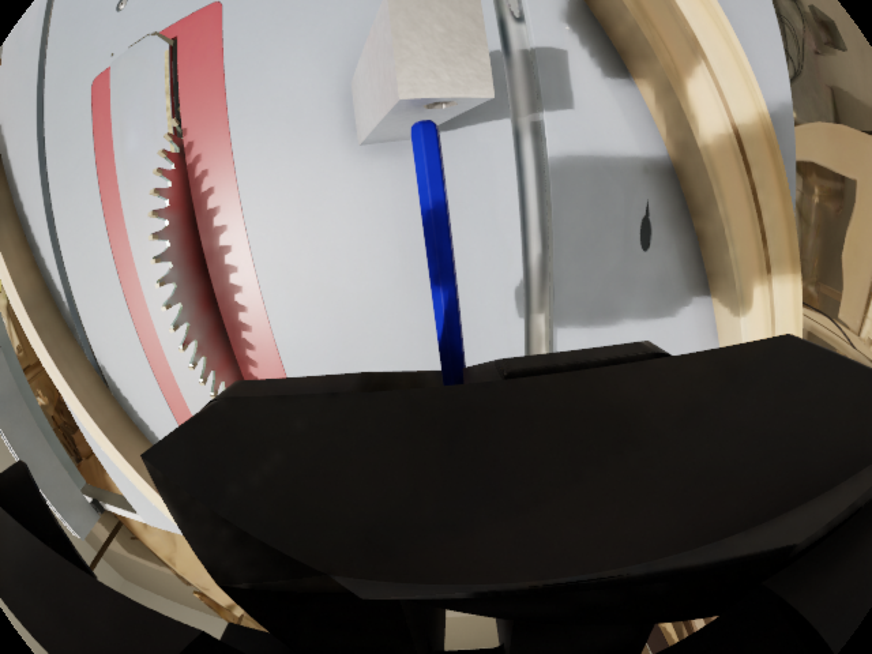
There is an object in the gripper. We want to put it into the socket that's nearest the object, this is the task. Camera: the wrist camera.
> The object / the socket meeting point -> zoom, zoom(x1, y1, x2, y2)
zoom(320, 70, 490, 240)
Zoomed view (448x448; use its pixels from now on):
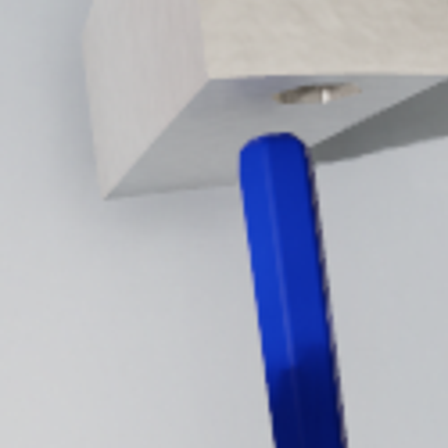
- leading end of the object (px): (272, 136)
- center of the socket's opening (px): (316, 93)
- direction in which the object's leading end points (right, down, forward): [-0.12, -0.92, -0.37]
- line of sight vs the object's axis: 79°
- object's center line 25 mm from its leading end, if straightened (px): (304, 416)
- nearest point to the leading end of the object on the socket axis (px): (321, 131)
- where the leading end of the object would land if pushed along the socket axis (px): (267, 98)

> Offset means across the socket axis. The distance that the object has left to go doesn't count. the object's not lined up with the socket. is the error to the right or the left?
to the left

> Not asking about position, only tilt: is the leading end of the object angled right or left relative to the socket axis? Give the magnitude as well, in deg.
left, 1°
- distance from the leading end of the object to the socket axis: 4.2 mm
